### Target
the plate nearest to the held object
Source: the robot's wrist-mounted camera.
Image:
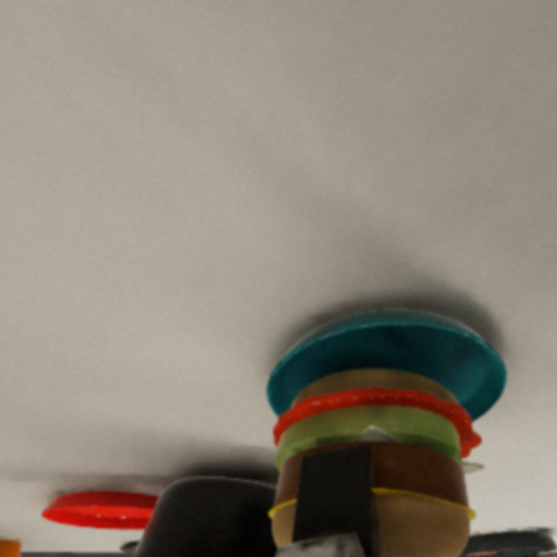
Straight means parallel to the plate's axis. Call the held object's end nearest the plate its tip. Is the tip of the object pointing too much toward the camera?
No

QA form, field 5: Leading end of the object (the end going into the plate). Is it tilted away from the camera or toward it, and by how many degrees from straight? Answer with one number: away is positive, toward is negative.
2°

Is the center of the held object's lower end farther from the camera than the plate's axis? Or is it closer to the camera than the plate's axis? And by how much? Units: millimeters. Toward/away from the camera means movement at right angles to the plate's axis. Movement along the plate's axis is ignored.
farther, 1.0 mm

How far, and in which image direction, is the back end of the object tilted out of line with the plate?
5° to the left

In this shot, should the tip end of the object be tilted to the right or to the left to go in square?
It should be tilted to the left.

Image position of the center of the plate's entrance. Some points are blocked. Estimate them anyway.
[388, 403]

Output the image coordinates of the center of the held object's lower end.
[378, 416]

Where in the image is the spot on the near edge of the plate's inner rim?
[384, 325]

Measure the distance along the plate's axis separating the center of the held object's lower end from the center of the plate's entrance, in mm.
5.4 mm

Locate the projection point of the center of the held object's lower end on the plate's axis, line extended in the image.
[388, 414]

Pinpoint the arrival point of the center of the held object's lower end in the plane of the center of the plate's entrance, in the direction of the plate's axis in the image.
[377, 405]
